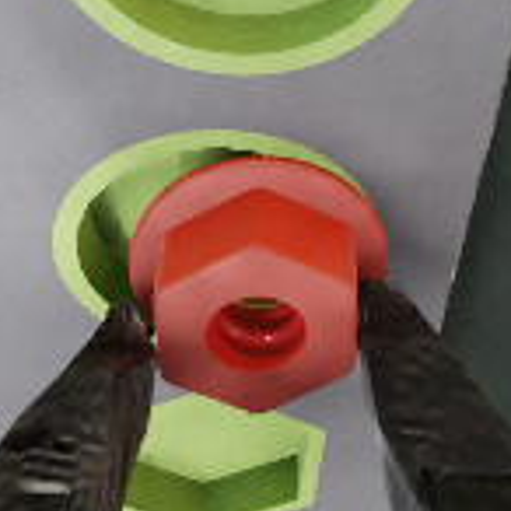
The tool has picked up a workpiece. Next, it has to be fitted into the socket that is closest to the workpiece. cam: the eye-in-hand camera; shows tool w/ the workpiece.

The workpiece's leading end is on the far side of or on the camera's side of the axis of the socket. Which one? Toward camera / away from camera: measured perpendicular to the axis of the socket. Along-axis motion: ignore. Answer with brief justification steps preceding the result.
Leading end at [260, 256], socket at [219, 250]
Gap along the axis ≈ 2.2 mm
Pushed straight in, it lands at [261, 243]
Its miss has a component of 8.3 px towards the camera
Scale that way ≈ 4.96 px/mm
Offset = 8.3 / 4.96 = 1.7 mm
Final answer: Camera's side
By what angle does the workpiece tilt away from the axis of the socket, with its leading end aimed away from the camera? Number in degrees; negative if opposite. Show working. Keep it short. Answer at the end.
If it were straight, the workpiece would be seen about 51° from end-on
It's seen about 44° from end-on
Its rear end leans 51 - 44 = 7° towards the camera, so its leading end points away from the camera
Final answer: 7
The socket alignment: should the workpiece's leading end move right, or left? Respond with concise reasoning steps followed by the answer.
Leading end at [260, 256], socket at [219, 250]
Gap along the axis ≈ 2.2 mm
Pushed straight in, it lands at [261, 243]
Its miss has a component of 41.0 px right
Scale that way ≈ 7.33 px/mm
Offset = 41.0 / 7.33 = 5.6 mm
Final answer: Left
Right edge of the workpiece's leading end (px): [387, 260]
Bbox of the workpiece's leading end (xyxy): [130, 151, 388, 351]
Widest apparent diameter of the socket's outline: 282 px
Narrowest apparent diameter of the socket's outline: 190 px
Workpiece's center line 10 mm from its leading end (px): [257, 316]
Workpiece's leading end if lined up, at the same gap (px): [218, 264]
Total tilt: 8°
